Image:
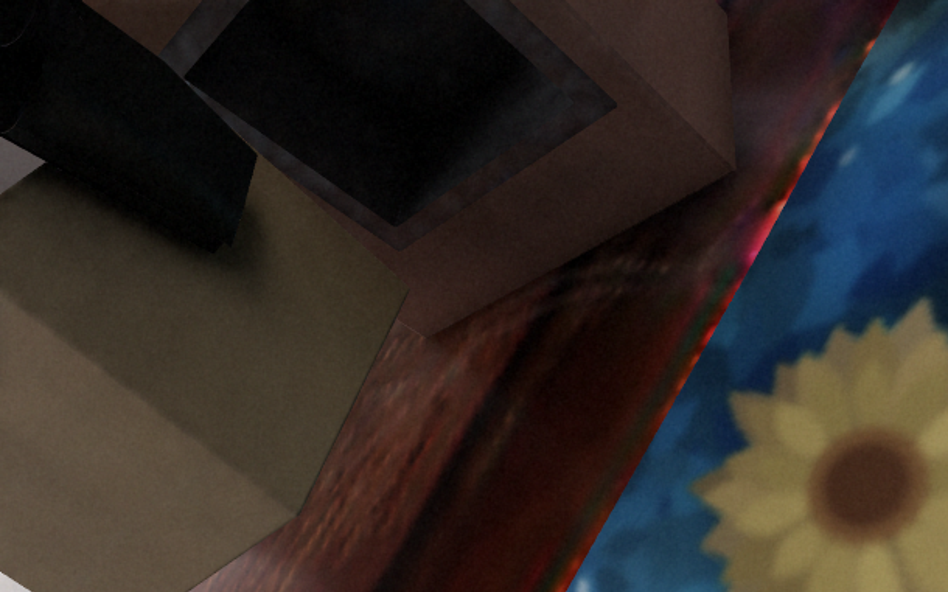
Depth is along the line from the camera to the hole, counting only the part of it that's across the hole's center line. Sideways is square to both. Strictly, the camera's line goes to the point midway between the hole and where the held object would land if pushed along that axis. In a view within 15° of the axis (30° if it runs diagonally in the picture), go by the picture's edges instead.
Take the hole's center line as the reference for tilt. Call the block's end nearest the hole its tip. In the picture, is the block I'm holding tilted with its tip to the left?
No
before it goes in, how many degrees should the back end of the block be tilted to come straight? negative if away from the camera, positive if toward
-14°
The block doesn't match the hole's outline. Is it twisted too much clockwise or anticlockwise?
anticlockwise
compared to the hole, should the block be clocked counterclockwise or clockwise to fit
clockwise
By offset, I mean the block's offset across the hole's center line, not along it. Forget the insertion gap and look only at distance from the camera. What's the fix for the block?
Move it toward the camera.
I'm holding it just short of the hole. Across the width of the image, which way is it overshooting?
To the left.
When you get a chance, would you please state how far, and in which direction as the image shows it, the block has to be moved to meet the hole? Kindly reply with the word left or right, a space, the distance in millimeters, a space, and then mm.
right 17 mm
